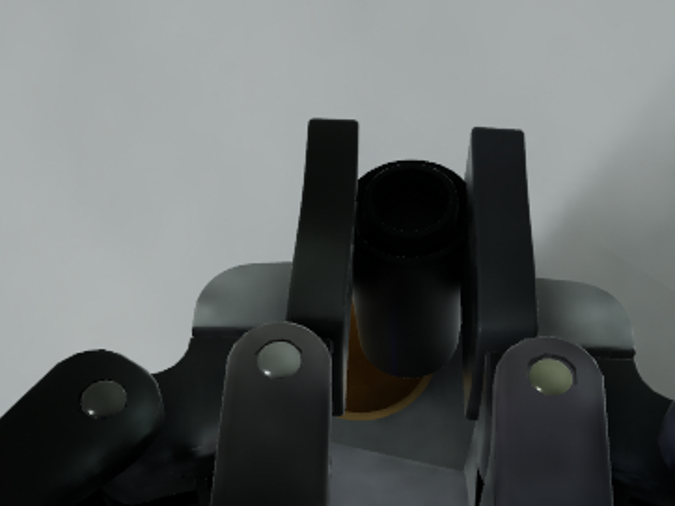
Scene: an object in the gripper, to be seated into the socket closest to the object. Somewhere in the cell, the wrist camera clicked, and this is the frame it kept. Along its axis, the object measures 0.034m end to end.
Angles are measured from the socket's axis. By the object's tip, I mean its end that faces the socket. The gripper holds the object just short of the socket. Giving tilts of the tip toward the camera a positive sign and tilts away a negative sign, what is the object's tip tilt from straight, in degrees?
+2°

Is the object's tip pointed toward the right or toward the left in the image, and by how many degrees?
Toward the left, 7°

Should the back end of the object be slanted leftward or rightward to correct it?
It should be slanted leftward.

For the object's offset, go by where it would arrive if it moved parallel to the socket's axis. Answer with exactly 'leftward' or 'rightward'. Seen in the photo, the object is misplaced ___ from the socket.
rightward

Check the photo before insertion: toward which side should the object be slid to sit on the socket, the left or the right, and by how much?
The left, 7.5 mm
